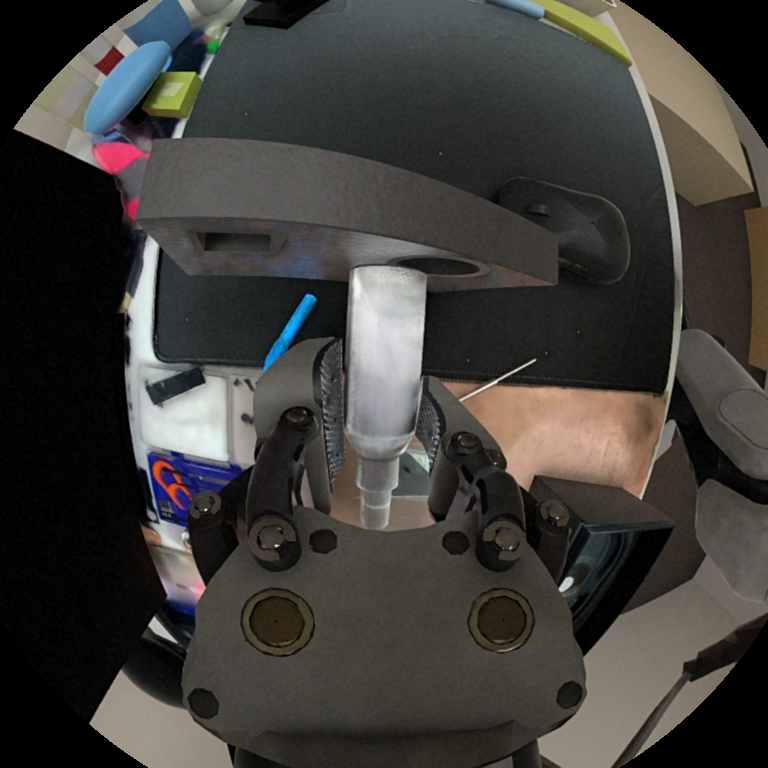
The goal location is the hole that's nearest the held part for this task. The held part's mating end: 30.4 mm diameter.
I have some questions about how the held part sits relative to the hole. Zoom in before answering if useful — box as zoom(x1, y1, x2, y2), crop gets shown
zoom(230, 220, 530, 520)
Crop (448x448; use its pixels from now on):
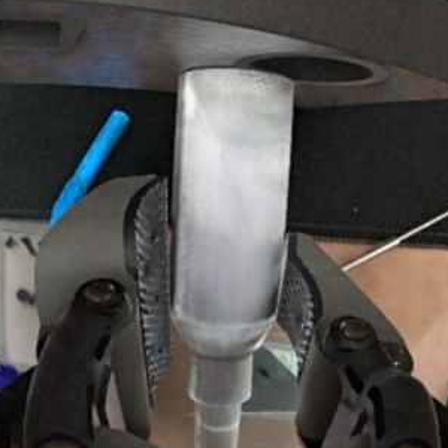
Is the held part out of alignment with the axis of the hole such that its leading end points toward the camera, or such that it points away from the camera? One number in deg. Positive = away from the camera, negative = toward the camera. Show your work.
Leading end at (236, 71)
50 mm back along its center line: (225, 255)
If it were straight, that would be at (226, 255)
The difference has a component of 0.0 px away from the camera
At about 0.8 px/mm, that's 0.0 / 0.8 = 0.0 mm
Its rear end leans asin(0.0 / 50) = 0° that way
Answer: 0
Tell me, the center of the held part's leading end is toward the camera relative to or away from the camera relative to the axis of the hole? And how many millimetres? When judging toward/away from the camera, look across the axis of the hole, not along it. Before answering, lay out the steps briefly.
Leading end at (236, 71), hole at (310, 70)
Gap along the axis ≈ 0.3 mm
Pushed straight in, it lands at (236, 70)
Its miss has a component of 4.4 px away from the camera
Scale that way ≈ 0.74 px/mm
Offset = 4.4 / 0.74 = 5.9 mm
Answer: 5.9 mm away
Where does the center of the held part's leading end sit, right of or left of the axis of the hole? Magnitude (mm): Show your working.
Leading end at (236, 71), hole at (310, 70)
Gap along the axis ≈ 0.3 mm
Pushed straight in, it lands at (236, 70)
Its miss has a component of 74.4 px left
Scale that way ≈ 3.84 px/mm
Offset = 74.4 / 3.84 = 19.4 mm
Answer: 19.4 mm left
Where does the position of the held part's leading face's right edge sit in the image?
(289, 74)
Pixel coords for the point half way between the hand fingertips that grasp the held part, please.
(225, 243)
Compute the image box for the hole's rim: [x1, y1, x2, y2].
[248, 55, 373, 82]
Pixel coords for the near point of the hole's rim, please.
(317, 56)
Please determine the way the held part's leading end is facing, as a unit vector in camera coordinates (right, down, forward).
[0.06, -0.98, -0.18]
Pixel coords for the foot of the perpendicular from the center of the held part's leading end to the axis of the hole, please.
(310, 71)
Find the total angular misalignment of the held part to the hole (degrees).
0
